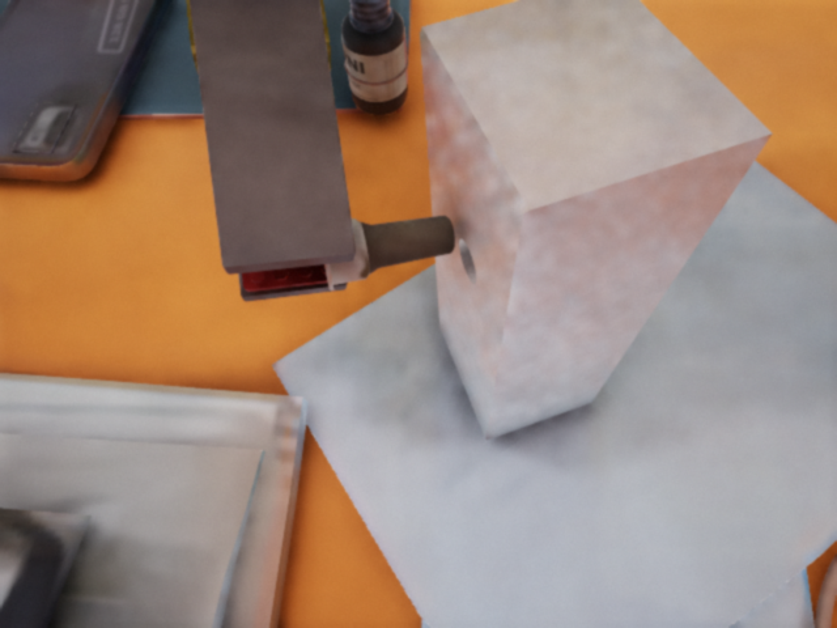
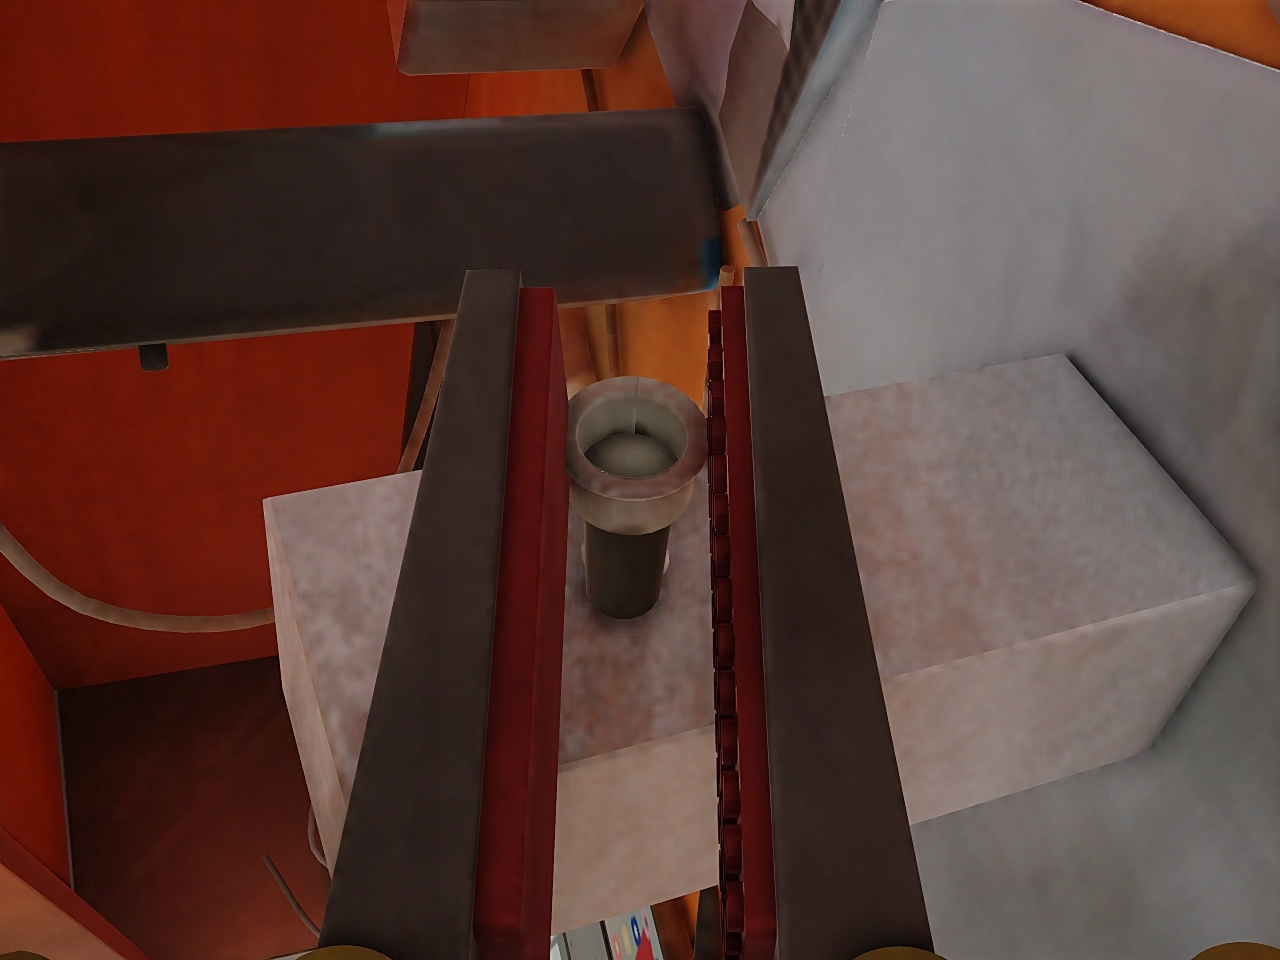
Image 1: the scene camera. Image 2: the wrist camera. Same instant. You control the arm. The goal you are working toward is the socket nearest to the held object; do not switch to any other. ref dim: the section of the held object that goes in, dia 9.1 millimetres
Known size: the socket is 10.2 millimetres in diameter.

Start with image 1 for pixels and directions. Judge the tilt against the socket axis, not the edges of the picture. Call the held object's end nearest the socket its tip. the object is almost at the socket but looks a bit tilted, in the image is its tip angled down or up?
its tip is angled down.

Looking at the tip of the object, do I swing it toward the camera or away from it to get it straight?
Toward

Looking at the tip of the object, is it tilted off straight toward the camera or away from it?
Away

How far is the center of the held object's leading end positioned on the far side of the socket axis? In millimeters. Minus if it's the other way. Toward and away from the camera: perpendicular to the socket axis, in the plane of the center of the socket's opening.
1

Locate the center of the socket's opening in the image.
[467, 261]

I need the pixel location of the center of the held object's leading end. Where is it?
[450, 234]

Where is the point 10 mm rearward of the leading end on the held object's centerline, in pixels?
[404, 241]

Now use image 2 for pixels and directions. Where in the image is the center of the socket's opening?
[625, 554]

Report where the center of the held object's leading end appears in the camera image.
[622, 590]

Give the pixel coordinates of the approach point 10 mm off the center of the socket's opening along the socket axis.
[635, 494]

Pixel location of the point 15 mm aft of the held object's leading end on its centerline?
[627, 510]

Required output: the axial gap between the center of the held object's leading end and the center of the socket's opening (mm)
2

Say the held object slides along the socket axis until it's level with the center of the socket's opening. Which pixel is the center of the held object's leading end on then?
[621, 599]

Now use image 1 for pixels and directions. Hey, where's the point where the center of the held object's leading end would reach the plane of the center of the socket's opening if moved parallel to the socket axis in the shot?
[457, 231]

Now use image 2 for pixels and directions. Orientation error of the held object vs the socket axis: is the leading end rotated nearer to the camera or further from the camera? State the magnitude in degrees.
7° further

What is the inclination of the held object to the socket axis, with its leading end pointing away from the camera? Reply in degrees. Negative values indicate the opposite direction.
7
